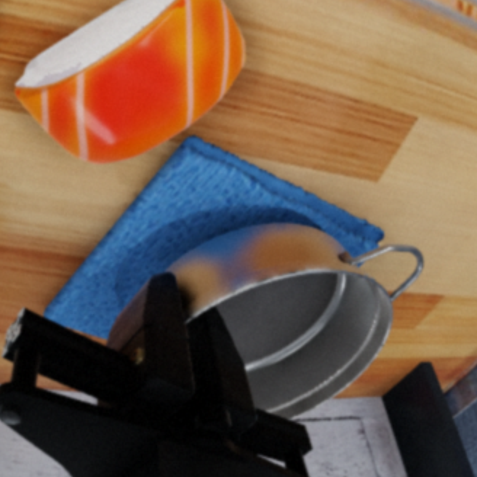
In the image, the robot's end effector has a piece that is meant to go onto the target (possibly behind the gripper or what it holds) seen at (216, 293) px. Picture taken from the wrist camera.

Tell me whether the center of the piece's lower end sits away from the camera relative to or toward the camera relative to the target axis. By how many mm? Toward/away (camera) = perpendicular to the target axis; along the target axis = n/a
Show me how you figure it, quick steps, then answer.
Leading end at (245, 306), target at (216, 293)
Gap along the axis ≈ 10.6 mm
Pushed straight on, it lands at (240, 286)
Its miss has a component of 2.5 px toward the camera
Scale that way ≈ 1.38 px/mm
Offset = 2.5 / 1.38 = 1.8 mm
Answer: toward, 1.8 mm

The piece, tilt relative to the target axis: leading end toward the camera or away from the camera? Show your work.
If it were straight, the piece would be seen about 57° from end-on
It's seen about 53° from end-on
Its back end leans 57 - 53 = 4° toward the camera, so its leading end points away from the camera
Answer: away

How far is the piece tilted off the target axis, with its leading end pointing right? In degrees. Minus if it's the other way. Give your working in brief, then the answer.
Leading end at (245, 306)
30 mm back along its center line: (271, 364)
If it were straight, that would be at (259, 371)
The difference has a component of 12.5 px right
At about 2.7 px/mm, that's 12.5 / 2.7 = 4.6 mm
Its back end leans asin(4.6 / 30) = 9° that way, so its leading end points left
Answer: -9

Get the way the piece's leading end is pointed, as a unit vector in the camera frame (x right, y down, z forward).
[-0.28, -0.58, 0.77]

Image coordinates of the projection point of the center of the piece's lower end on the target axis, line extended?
(220, 314)

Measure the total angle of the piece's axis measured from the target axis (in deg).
10 degrees
